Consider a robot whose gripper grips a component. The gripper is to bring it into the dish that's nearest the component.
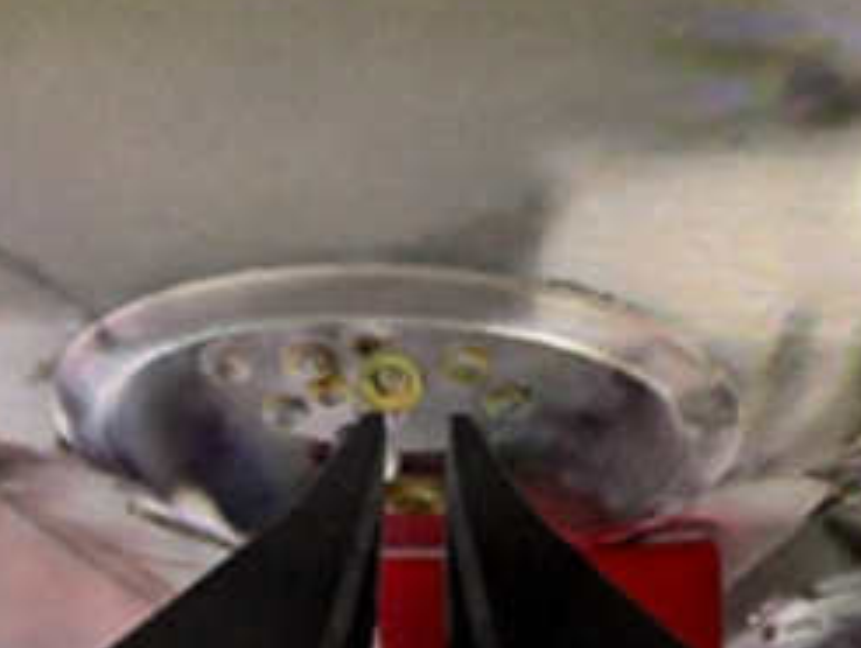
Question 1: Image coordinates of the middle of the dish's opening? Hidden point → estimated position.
[394, 480]

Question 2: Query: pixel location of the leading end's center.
[416, 486]

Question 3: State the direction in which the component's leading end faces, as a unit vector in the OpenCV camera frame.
[0.02, -0.81, 0.59]

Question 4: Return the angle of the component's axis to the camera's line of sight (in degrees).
69.8

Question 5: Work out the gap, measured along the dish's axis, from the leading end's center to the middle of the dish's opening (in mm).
2.8

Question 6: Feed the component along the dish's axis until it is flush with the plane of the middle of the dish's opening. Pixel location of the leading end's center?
[416, 469]

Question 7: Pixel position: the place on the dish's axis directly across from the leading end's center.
[393, 496]

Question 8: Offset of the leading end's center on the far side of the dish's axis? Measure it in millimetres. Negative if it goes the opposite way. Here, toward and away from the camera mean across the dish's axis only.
-5.0

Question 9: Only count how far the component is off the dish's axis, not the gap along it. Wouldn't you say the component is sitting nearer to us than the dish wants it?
Yes

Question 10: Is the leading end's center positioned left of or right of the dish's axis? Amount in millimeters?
3.5 mm right

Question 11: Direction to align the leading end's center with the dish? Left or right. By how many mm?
3.5 mm left

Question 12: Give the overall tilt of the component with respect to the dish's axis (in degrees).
0.9
